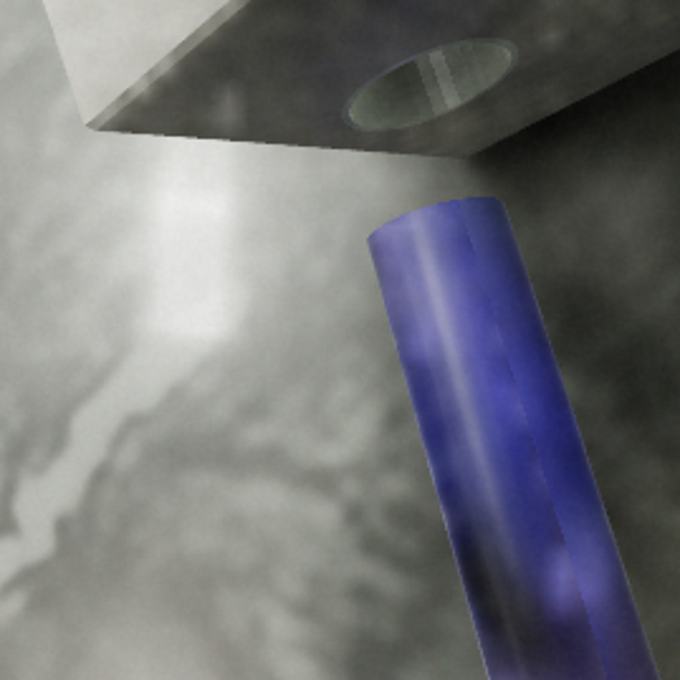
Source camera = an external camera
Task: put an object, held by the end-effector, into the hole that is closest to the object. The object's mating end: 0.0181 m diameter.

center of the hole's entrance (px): x=430, y=89
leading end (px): x=435, y=222
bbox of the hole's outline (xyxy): [349, 42, 510, 127]
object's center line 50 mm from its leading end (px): x=573, y=649
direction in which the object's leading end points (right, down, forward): [-0.30, -0.93, 0.21]
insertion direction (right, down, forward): [-0.34, -0.94, 0.06]
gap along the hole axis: 15.6 mm
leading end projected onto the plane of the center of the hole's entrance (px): x=393, y=106
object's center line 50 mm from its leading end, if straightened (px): x=578, y=616
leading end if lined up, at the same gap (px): x=473, y=207
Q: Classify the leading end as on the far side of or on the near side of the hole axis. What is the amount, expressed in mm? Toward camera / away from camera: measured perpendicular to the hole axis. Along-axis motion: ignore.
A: far side, 0.9 mm
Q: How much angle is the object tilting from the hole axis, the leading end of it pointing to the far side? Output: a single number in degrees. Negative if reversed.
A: 9
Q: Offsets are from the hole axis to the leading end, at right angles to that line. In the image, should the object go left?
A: No
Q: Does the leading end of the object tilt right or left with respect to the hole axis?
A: right
